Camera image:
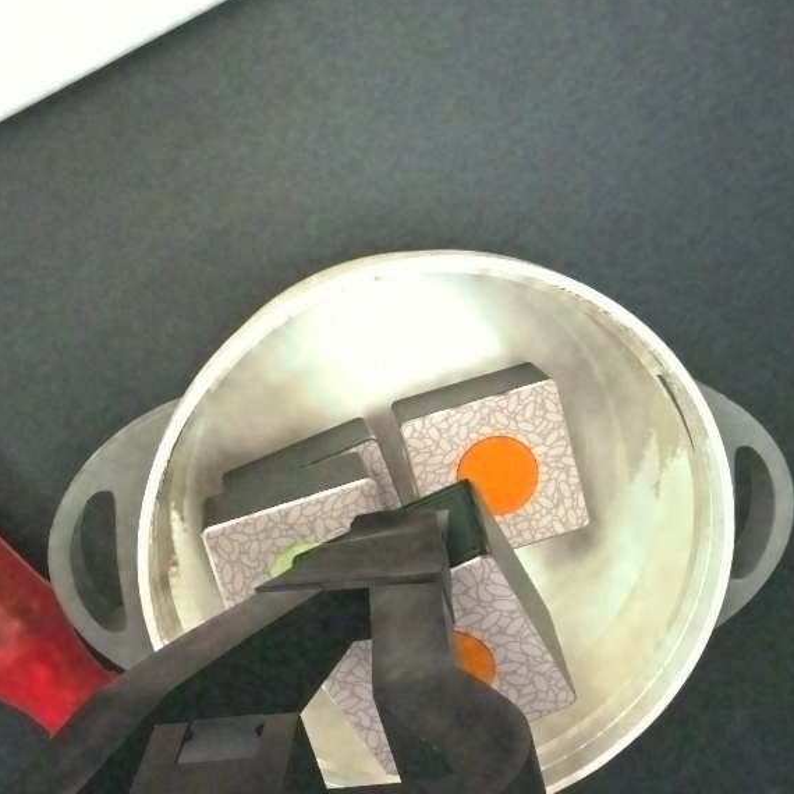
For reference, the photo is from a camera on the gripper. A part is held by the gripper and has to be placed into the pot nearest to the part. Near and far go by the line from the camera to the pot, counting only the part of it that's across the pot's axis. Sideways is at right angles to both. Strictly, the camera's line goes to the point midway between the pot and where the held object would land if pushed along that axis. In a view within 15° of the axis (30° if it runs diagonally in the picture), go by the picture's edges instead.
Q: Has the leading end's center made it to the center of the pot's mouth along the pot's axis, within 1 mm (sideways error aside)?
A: No
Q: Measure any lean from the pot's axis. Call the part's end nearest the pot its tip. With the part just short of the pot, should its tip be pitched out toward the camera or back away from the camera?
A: Back away from the camera
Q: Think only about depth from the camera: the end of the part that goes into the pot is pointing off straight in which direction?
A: Toward the camera
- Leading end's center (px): [422, 586]
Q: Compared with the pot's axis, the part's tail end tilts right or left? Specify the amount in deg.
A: 8° left
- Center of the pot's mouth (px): [445, 557]
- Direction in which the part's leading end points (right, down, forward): [-0.06, -0.46, 0.89]
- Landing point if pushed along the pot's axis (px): [414, 563]
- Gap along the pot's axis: 9.7 mm
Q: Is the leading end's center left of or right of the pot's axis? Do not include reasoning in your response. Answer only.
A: Left
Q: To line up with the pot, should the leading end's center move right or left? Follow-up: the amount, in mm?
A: 6.1 mm right
